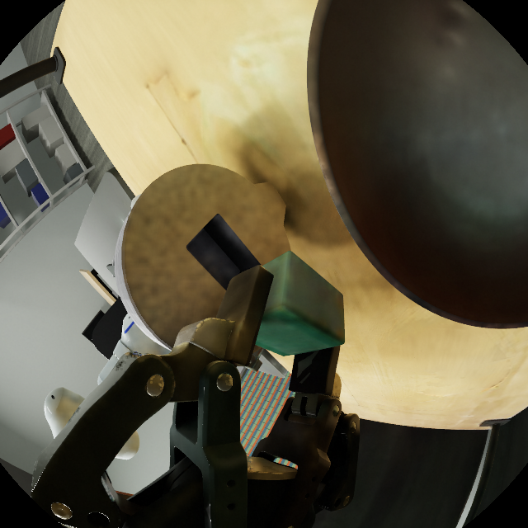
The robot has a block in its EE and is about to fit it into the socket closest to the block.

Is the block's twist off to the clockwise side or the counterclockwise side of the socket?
counterclockwise
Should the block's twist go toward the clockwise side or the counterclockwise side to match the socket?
clockwise
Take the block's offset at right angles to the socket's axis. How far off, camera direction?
1 mm too far from the camera.
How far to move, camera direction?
1 mm toward the camera.
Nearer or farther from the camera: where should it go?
nearer
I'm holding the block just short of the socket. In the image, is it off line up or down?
down
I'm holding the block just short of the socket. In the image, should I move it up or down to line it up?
up
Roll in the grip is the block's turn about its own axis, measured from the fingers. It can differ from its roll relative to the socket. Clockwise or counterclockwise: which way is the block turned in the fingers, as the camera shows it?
counterclockwise
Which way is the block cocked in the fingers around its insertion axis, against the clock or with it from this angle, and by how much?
Against the clock, 2°
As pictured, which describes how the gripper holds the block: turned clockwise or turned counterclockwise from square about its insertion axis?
It's held turned counterclockwise from square.
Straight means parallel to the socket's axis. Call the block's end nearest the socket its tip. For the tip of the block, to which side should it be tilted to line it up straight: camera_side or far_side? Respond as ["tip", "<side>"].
["tip", "far_side"]
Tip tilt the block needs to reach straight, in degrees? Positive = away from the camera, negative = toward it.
+3°
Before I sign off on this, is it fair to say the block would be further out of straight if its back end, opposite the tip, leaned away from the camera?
Yes
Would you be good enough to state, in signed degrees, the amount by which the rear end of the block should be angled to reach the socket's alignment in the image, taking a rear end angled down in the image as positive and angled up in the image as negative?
+15°
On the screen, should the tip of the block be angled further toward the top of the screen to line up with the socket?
Yes
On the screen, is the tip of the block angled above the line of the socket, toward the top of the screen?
No
